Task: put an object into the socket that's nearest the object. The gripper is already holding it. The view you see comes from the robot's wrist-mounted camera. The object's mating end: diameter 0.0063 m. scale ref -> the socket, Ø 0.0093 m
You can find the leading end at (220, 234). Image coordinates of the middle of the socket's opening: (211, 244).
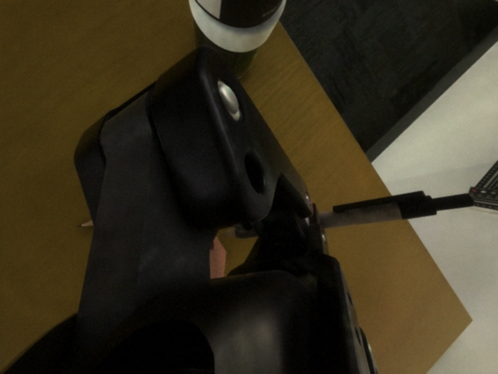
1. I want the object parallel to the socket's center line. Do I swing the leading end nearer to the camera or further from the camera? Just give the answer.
nearer
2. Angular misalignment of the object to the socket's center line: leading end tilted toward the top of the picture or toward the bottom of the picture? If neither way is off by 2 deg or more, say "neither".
neither
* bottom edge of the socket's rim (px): (212, 250)
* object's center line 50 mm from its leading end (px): (274, 226)
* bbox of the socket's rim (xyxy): [209, 238, 213, 250]
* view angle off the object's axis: 46 deg
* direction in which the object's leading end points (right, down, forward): [-0.80, 0.24, 0.55]
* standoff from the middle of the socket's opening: 8.8 mm
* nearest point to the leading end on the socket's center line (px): (221, 242)
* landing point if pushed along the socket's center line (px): (210, 236)
